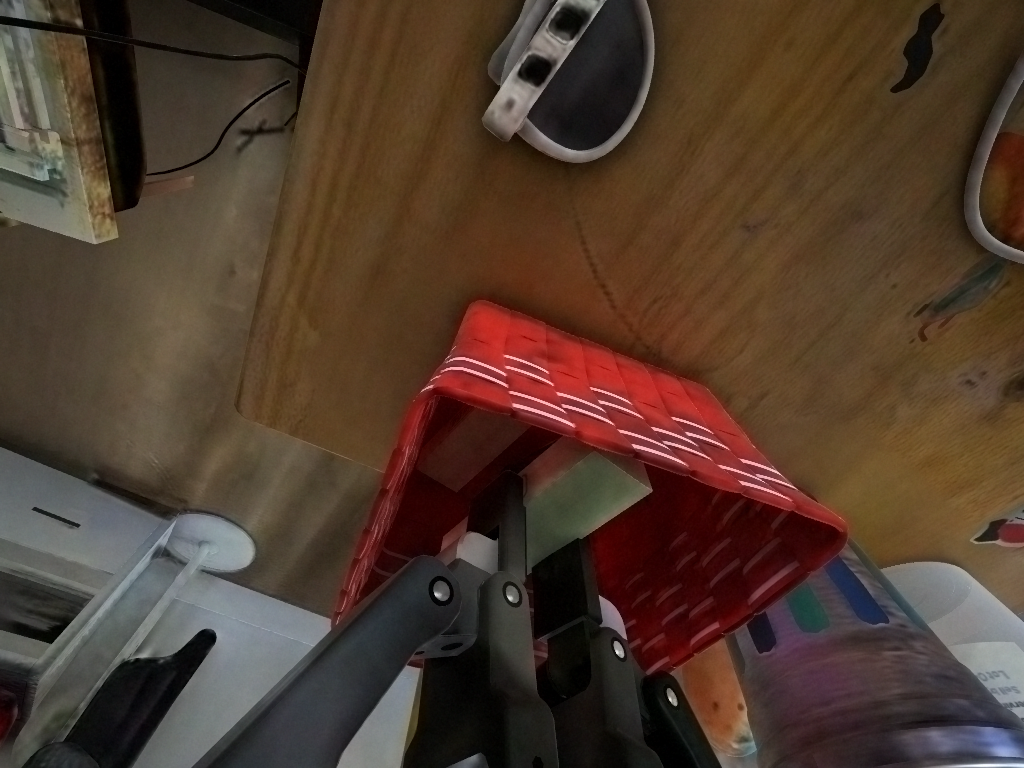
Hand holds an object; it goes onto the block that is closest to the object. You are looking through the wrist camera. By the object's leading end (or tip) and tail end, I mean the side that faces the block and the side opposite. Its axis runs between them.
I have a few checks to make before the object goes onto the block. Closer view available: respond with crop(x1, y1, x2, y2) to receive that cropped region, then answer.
crop(310, 270, 690, 650)
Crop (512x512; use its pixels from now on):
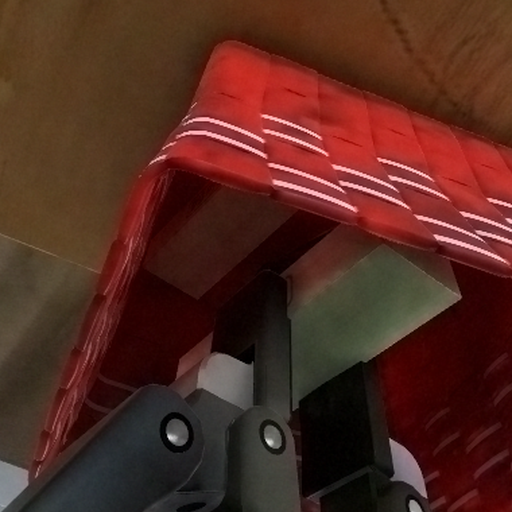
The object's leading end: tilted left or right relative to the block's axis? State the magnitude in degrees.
0°
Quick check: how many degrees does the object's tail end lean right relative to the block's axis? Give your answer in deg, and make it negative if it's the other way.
0
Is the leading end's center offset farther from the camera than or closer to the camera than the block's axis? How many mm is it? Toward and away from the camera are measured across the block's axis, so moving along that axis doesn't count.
Closer, 14.6 mm
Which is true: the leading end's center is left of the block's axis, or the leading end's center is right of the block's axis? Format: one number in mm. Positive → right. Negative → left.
21.8
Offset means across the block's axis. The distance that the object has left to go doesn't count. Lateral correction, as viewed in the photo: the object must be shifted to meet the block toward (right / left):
Left
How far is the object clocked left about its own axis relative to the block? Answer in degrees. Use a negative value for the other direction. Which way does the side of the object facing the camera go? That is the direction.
1
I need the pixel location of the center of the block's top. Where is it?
(232, 226)
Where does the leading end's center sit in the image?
(301, 308)
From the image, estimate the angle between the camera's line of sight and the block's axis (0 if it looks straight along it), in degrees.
40°
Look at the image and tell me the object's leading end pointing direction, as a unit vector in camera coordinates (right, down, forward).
[0.03, -0.55, 0.84]
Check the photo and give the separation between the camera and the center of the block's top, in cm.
19.5 cm
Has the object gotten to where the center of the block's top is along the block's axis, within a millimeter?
No
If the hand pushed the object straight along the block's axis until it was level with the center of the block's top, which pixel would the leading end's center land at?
(299, 196)
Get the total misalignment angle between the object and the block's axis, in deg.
1°
